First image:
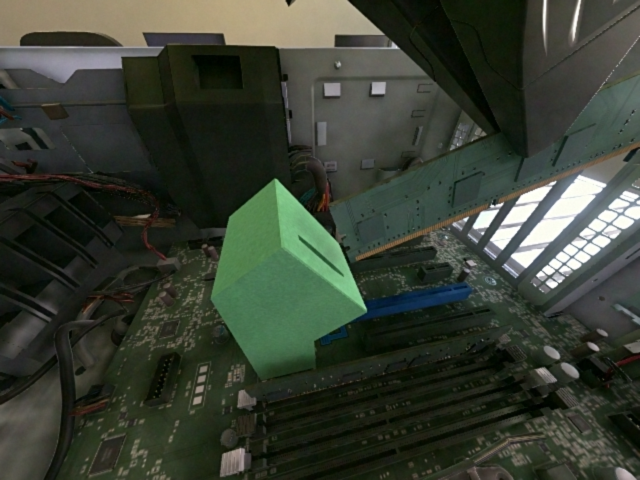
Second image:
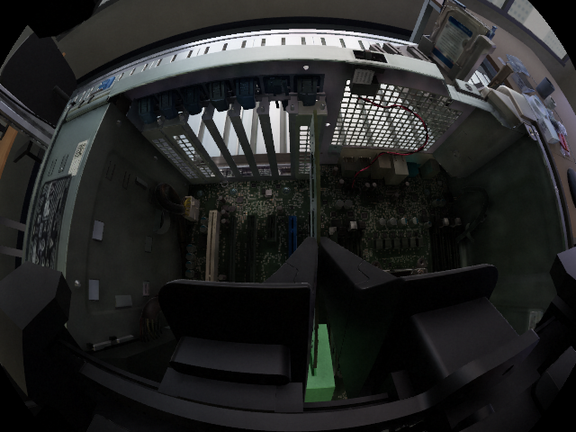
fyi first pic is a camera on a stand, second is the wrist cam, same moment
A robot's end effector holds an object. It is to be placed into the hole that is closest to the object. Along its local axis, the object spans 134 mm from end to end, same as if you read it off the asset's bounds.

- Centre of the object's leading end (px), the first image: [340, 238]
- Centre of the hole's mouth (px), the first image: [323, 258]
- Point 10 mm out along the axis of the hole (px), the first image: [344, 245]
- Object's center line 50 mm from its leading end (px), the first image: [471, 183]
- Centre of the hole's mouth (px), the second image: [312, 356]
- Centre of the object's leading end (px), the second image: [313, 352]
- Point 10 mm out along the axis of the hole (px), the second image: [313, 347]
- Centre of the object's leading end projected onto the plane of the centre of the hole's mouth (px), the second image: [312, 360]
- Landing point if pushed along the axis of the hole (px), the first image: [318, 253]

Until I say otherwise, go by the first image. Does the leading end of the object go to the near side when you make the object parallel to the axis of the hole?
No

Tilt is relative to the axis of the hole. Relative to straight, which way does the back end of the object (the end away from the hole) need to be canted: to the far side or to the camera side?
Camera side

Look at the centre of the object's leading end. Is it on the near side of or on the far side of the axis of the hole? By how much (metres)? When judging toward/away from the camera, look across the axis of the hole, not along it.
Near side, 0.0025 m

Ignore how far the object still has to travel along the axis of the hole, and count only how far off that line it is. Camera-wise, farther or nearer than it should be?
Nearer
